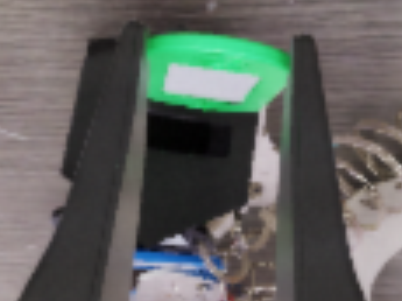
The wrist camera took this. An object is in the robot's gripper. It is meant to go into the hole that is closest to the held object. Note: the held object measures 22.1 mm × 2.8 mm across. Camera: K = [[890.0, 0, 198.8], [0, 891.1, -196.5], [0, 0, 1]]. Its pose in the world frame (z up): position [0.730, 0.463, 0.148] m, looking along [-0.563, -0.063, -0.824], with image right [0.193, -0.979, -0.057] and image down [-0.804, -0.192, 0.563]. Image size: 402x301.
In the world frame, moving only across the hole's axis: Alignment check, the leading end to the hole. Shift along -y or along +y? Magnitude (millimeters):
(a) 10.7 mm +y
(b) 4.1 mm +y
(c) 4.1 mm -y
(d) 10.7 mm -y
b

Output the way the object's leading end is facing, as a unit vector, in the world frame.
[-0.88, -0.06, -0.48]

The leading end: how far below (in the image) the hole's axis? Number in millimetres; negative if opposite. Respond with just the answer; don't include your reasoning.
-5.2

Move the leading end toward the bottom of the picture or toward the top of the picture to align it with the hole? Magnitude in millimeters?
down, 5.2 mm

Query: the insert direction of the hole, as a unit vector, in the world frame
[-0.82, 0.00, -0.57]

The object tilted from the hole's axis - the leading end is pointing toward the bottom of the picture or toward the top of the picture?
down

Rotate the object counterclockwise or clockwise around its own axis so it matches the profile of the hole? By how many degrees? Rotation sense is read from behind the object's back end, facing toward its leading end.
clockwise, 2°

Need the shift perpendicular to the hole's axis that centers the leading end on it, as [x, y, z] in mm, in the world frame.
[-3.4, 4.1, 4.8]

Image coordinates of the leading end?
(197, 101)

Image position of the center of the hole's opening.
(164, 131)

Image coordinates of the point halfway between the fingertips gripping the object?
(225, 41)

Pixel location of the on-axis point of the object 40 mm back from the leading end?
(219, 59)

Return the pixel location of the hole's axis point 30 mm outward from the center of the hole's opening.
(180, 131)

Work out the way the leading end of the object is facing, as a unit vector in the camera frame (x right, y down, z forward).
[-0.08, 0.45, 0.89]

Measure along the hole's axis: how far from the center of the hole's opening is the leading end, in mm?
Can't tell exactly from nearly end-on: about 7 to 26 mm. A look from the side would help.

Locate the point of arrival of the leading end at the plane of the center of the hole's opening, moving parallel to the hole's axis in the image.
(189, 103)

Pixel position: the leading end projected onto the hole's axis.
(170, 131)

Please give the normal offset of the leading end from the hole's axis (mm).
7.2 mm
